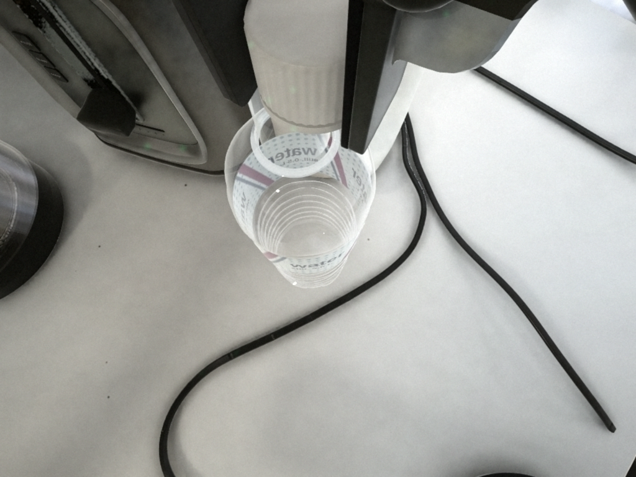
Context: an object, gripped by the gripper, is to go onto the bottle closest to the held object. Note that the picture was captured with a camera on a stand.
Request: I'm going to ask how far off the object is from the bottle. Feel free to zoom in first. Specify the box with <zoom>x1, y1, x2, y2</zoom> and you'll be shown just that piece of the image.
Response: <zoom>230, 0, 440, 210</zoom>
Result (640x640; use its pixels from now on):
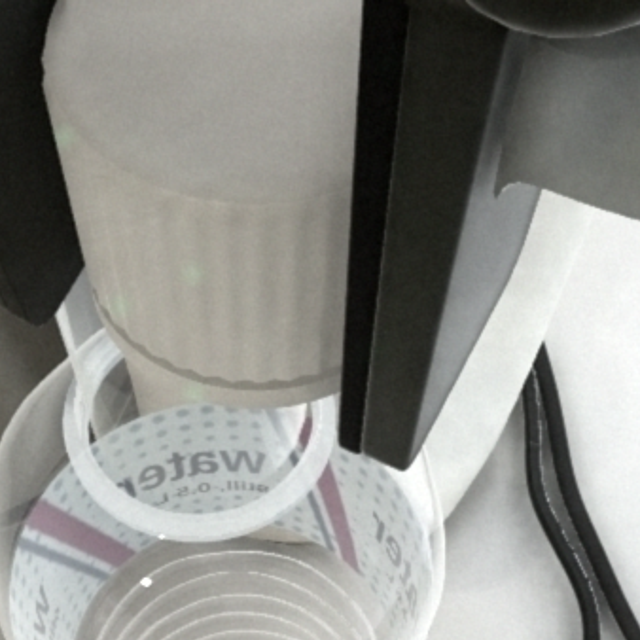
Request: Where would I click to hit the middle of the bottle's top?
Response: (184, 293)
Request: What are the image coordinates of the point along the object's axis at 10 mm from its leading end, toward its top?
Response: (256, 154)
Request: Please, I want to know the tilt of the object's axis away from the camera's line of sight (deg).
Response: 44.6
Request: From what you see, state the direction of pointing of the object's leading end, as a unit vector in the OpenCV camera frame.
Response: [0.00, 0.29, 0.96]
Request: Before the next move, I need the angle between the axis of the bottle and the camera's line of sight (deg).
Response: 43.1
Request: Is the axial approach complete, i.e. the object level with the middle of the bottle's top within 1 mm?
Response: no
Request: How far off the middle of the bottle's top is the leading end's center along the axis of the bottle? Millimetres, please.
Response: 3.7 mm
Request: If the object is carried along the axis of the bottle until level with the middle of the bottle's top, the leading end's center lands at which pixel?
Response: (259, 300)
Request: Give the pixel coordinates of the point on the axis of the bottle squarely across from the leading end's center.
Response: (180, 259)
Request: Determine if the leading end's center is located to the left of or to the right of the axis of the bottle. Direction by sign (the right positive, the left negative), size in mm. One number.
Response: 6.4
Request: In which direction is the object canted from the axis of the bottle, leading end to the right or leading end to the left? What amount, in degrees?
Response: 0.3° left
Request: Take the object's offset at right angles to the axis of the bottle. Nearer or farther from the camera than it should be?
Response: nearer
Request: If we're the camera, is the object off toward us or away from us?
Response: toward us
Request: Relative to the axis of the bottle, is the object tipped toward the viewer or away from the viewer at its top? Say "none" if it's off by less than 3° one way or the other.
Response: none
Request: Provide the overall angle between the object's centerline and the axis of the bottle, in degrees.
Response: 0.5
